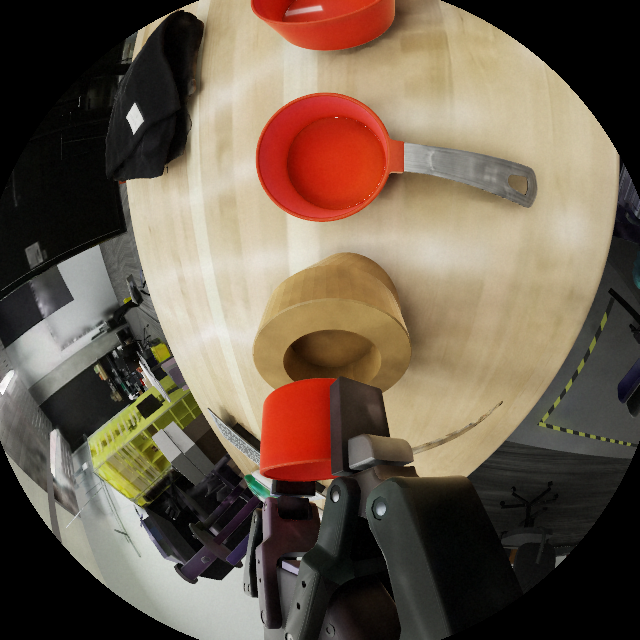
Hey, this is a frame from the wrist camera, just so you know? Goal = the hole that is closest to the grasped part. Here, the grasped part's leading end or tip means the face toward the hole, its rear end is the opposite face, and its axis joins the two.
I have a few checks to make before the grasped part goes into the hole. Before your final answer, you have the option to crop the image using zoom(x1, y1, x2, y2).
zoom(150, 260, 390, 500)
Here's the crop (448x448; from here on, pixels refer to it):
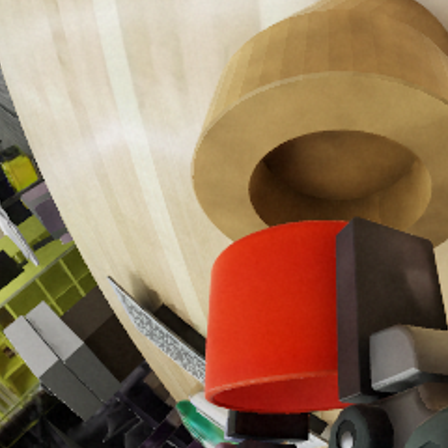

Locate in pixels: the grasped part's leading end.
[307, 266]

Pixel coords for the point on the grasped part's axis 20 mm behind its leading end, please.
[315, 337]

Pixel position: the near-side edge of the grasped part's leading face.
[306, 216]

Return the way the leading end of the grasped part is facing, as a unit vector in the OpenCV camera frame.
[-0.11, -0.68, 0.72]

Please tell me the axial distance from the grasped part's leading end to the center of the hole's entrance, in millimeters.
20.2

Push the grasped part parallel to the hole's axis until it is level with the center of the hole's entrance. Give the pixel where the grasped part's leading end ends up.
[310, 207]

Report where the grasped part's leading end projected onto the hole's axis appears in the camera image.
[340, 258]

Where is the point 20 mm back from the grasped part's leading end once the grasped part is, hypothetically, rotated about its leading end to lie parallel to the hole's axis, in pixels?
[304, 335]

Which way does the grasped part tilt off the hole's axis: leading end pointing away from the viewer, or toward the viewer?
Toward

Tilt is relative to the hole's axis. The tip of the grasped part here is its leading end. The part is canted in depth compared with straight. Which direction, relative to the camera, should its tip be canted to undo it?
Away from the camera

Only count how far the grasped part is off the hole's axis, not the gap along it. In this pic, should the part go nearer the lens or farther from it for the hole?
Nearer

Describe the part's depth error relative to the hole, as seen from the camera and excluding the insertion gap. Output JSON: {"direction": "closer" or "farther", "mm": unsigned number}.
{"direction": "farther", "mm": 4.4}

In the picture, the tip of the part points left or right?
left

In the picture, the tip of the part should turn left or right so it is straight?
right
